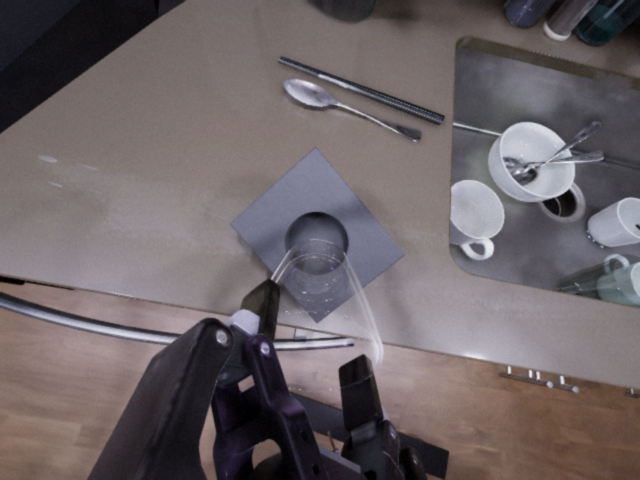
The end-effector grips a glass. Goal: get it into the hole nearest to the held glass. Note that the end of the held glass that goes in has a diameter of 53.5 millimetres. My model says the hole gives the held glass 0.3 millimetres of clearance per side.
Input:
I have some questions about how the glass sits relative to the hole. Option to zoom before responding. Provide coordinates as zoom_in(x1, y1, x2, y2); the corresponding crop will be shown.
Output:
zoom_in(180, 170, 420, 410)
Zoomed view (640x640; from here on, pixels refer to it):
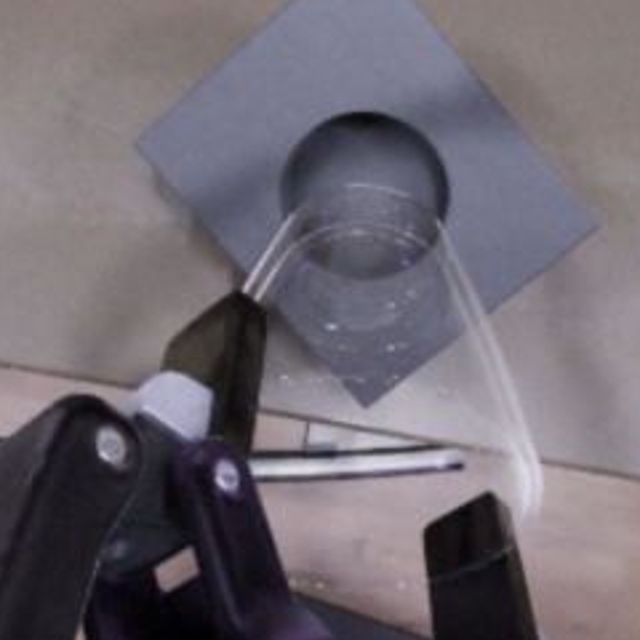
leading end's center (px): (362, 248)
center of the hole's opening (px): (364, 197)
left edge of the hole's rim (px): (279, 196)
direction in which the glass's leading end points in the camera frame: [0.01, -0.59, 0.81]
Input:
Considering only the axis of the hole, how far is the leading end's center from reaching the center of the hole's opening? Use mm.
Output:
Hard to tell from nearly end-on: about 24 to 48 mm. A side view would settle it.
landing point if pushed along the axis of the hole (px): (370, 226)
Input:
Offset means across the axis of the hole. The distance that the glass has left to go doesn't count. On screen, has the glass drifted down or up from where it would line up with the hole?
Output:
Down
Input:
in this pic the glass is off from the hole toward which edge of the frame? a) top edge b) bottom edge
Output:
b
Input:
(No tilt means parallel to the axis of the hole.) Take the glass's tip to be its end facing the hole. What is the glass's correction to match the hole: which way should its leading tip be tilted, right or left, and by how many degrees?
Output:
Right, 3 degrees
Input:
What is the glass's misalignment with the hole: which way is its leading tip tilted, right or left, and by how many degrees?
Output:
Left, 3 degrees
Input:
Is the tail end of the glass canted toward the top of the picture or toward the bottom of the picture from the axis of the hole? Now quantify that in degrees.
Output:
down, 27°
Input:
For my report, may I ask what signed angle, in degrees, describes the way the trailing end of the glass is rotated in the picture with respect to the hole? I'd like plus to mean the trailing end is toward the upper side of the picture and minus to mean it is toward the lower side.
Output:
-27°
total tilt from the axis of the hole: 27°
